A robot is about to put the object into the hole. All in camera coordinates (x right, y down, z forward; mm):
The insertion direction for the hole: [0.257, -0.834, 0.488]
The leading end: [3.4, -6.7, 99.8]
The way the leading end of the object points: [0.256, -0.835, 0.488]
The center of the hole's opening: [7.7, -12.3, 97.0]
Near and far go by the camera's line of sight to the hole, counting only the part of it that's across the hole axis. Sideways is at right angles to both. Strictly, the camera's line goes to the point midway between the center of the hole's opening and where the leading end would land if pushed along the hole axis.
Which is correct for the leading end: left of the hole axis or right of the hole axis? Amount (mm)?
Left, 3 mm

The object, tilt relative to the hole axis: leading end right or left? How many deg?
0°

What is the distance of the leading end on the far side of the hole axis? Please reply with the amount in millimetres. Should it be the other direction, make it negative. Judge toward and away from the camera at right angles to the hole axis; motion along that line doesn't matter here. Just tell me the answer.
6
